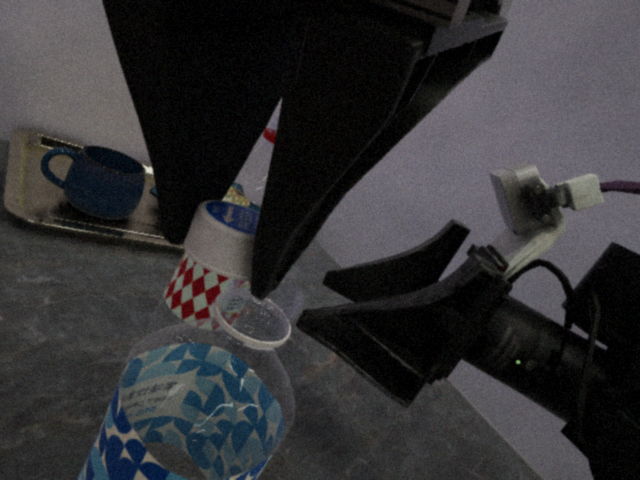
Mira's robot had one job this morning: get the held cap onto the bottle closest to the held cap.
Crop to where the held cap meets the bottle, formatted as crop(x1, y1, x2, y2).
crop(60, 140, 360, 440)
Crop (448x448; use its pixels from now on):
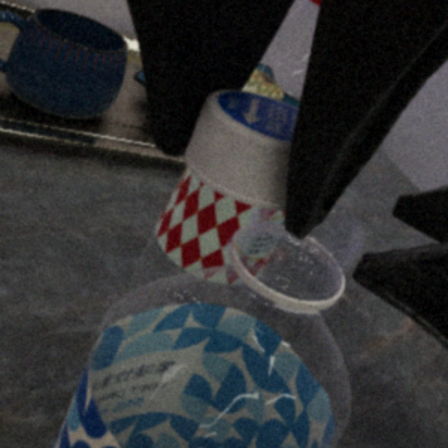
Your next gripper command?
Swing the held cap's upper end 5° right, pivoting on its bottom. Move the held cap 18 mm right and 2 mm away from the camera. Then push it straight on.
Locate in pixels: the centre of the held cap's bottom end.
[251, 174]
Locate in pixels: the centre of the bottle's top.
[317, 211]
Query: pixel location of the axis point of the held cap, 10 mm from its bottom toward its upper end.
[265, 135]
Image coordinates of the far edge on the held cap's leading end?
[266, 153]
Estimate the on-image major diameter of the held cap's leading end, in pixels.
135
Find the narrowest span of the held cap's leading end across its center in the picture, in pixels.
55
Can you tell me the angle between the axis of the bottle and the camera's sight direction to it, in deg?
64
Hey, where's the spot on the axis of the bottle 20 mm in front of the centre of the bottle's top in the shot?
[355, 141]
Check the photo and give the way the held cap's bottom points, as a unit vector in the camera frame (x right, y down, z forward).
[-0.40, 0.87, 0.29]
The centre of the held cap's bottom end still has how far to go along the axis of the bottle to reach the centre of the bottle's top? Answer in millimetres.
2 mm
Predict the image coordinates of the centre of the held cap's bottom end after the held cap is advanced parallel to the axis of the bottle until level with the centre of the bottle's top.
[247, 182]
